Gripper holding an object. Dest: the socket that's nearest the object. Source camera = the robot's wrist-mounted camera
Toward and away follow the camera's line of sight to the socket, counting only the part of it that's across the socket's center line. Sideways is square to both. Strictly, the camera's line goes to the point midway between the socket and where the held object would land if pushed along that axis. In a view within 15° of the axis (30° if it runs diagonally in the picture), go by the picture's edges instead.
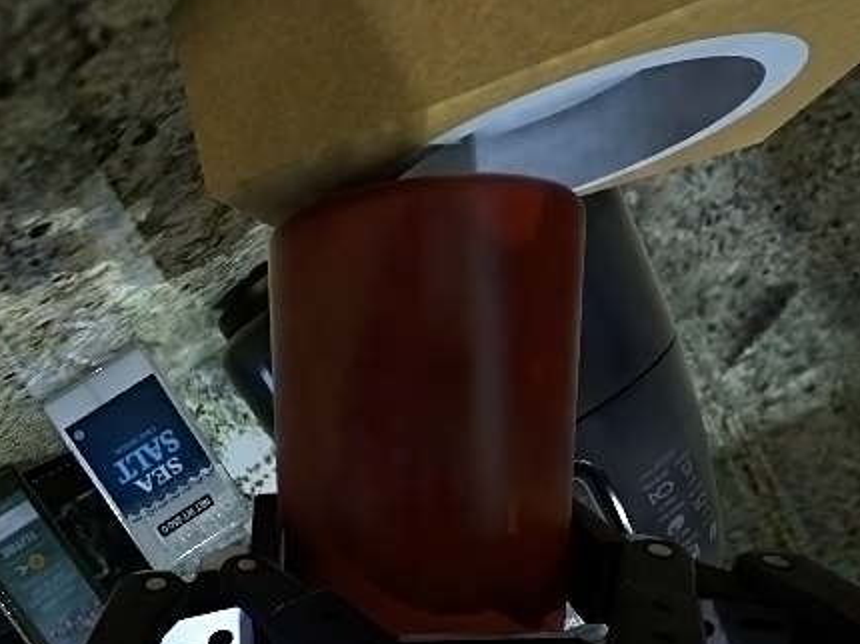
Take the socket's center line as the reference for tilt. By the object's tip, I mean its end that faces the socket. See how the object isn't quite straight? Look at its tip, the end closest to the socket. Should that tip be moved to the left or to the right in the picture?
Left
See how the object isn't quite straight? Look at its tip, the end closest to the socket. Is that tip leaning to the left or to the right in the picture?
Right
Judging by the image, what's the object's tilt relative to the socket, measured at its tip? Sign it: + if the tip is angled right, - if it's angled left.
9°
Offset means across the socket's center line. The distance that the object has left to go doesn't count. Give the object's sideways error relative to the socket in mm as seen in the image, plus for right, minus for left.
-29 mm
